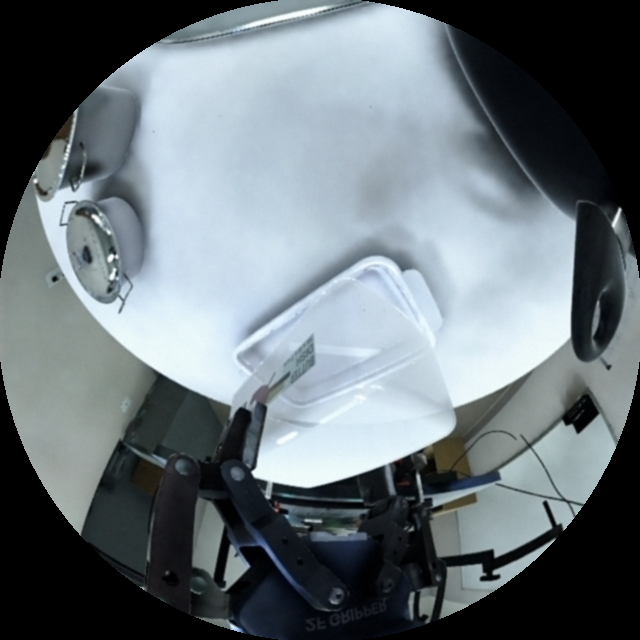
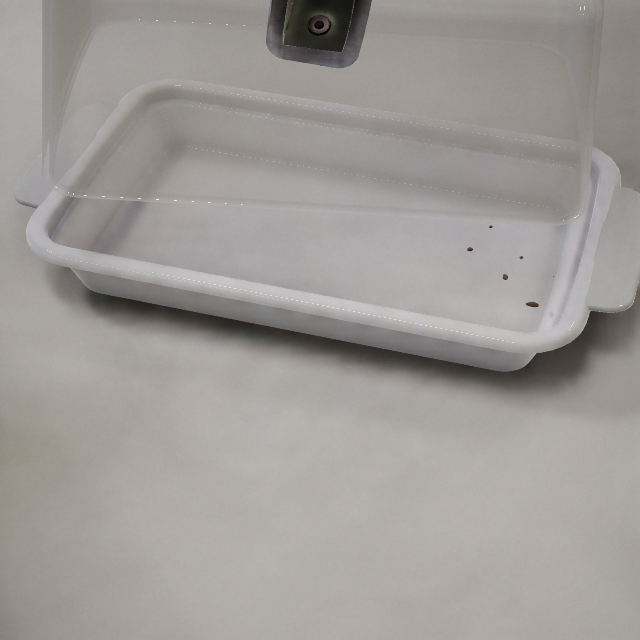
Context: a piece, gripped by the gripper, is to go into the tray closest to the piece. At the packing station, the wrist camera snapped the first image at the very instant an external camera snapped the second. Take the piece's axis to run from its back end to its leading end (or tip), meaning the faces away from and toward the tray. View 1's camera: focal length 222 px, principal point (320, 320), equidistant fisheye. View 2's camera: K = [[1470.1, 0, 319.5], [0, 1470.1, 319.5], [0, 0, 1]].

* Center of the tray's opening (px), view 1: (329, 355)
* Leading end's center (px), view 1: (321, 379)
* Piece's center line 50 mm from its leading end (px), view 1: (322, 444)
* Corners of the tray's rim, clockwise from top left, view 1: (231, 357), (383, 257), (435, 347), (297, 408)
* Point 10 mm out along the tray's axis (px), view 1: (328, 364)
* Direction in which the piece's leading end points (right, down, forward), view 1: [-0.01, -0.58, 0.81]
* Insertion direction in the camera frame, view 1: [0.07, -0.57, 0.82]
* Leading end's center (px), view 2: (320, 114)
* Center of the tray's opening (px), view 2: (330, 194)
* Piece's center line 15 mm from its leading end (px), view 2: (322, 69)
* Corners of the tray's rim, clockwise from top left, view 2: (148, 79), (611, 153), (561, 339), (27, 238)
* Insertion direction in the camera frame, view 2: [0.00, 0.77, 0.64]
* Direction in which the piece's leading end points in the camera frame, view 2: [-0.03, 0.72, 0.69]
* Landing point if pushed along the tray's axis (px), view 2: (320, 187)
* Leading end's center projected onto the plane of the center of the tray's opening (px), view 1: (323, 355)
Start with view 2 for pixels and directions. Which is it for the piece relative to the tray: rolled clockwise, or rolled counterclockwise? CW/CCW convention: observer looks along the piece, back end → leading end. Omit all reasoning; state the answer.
Counterclockwise
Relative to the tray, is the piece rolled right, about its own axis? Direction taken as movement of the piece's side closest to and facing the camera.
Yes
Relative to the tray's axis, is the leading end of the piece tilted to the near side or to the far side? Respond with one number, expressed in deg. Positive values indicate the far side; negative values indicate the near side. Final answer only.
4
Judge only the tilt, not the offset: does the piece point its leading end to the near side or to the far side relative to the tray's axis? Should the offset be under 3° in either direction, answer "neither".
Far side
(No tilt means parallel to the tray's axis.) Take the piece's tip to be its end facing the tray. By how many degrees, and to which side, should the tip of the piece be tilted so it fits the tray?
2° to the right
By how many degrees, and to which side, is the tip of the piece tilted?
2° to the left
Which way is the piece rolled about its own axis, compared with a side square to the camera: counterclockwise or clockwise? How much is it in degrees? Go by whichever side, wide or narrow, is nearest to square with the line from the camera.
Clockwise, 2°
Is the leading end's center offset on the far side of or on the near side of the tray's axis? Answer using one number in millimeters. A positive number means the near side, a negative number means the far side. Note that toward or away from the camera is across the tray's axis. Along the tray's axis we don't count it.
-3.3
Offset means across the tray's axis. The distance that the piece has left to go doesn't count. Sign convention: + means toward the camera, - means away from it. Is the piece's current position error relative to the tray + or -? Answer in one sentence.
The error is -.
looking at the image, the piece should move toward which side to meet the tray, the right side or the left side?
the right side
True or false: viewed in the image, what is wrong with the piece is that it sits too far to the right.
False
